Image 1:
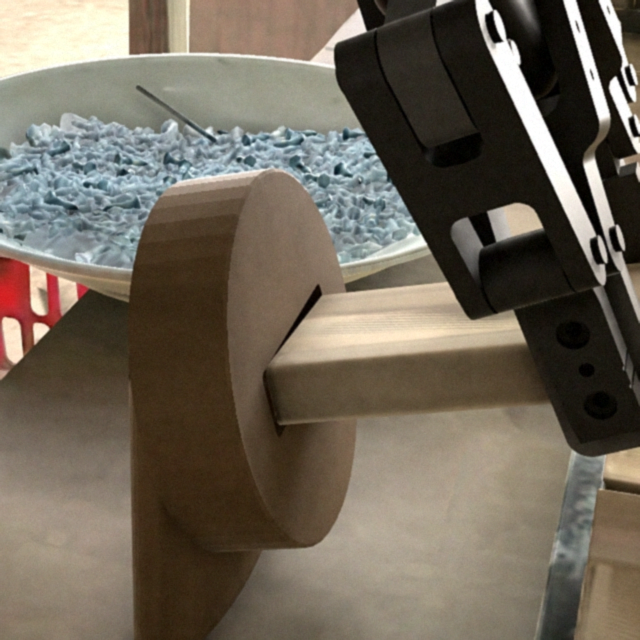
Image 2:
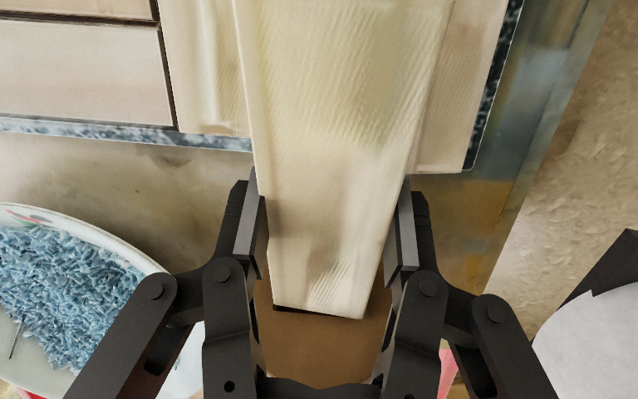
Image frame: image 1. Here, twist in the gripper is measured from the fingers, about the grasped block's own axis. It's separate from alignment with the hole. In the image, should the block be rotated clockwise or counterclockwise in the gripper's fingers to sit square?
counterclockwise
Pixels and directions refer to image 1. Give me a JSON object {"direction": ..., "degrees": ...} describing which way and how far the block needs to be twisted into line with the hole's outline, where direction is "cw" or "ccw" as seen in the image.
{"direction": "ccw", "degrees": 4.9}
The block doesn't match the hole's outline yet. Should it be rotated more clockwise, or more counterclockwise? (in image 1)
It should be rotated more counterclockwise.
